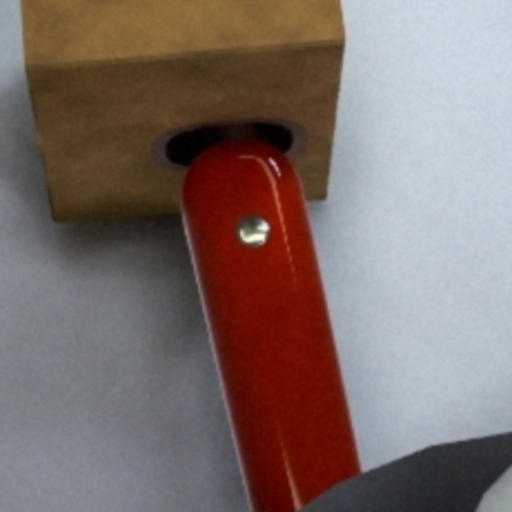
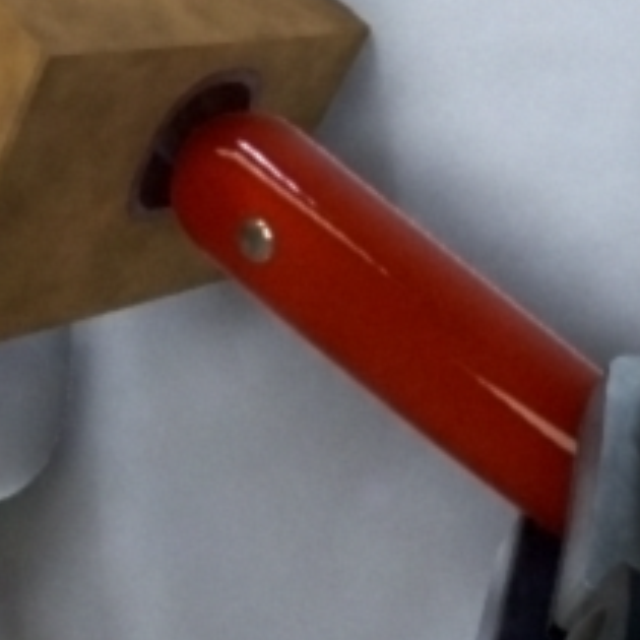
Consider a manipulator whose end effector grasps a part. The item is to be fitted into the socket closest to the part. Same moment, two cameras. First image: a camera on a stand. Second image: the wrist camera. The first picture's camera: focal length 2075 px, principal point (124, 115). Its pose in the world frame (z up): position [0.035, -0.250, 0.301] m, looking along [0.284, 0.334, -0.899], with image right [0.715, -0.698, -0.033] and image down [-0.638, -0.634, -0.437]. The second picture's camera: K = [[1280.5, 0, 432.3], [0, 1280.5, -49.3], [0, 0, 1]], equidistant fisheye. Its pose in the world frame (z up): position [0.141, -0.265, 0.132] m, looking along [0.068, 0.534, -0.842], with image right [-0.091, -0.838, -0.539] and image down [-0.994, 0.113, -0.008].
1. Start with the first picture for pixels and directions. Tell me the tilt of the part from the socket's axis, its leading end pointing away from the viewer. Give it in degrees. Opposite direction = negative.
0
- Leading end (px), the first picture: (229, 146)
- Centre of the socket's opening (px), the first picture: (229, 145)
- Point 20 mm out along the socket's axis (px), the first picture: (242, 271)
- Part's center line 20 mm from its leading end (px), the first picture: (257, 270)
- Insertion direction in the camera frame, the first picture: [-0.08, -0.90, 0.44]
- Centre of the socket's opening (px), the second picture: (195, 147)
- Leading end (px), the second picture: (196, 146)
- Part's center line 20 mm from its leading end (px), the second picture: (316, 246)
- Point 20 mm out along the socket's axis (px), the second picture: (308, 260)
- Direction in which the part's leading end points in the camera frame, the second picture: [-0.74, -0.47, 0.49]
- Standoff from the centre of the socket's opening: 0.1 mm
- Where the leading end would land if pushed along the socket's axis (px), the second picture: (196, 146)
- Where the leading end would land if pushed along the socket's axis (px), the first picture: (229, 145)
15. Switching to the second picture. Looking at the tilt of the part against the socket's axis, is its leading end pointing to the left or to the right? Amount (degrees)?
4° left
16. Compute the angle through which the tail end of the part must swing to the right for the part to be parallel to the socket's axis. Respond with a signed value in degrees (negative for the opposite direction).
-4
